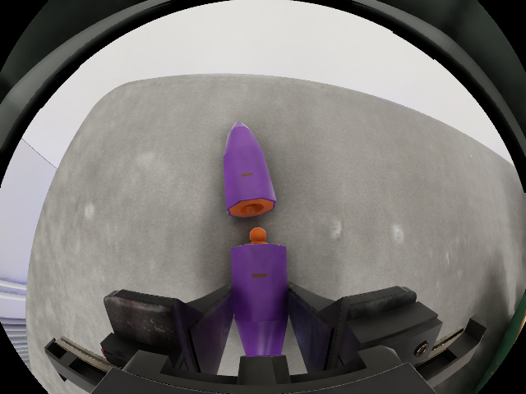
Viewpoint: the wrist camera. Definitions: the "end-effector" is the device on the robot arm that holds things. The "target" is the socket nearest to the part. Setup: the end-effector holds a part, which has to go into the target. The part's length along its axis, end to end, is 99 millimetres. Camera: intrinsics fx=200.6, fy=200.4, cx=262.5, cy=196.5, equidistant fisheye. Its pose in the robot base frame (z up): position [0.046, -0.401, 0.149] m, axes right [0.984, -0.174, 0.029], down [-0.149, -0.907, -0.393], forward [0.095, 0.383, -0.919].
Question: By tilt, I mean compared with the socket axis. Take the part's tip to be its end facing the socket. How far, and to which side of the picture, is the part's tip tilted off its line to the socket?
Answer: 7° to the right
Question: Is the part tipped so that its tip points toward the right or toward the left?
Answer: Its tip points toward the right.
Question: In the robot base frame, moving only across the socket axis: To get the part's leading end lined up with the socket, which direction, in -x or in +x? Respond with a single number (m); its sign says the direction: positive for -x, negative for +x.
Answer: 0.002
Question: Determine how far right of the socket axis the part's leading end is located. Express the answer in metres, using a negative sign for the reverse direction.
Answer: 0.002
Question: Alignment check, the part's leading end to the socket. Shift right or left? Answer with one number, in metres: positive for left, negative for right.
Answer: 0.002
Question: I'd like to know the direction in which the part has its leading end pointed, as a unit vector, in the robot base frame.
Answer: [0.13, 0.99, -0.06]
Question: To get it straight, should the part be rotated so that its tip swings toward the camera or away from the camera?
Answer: Toward the camera
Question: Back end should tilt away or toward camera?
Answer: away
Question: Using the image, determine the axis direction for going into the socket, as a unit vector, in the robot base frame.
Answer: [0.00, 1.00, -0.02]
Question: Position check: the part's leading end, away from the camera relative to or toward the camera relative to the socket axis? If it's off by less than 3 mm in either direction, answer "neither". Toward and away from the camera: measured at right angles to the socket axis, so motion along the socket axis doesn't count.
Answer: neither
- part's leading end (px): (257, 227)
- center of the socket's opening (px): (251, 208)
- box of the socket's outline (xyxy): [239, 203, 263, 213]
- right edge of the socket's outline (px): (263, 206)
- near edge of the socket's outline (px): (250, 204)
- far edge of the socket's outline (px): (252, 212)
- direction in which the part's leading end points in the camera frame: [-0.05, -0.89, 0.45]
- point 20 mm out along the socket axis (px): (256, 236)
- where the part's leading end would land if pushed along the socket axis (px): (254, 207)
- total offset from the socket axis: 0.002 m
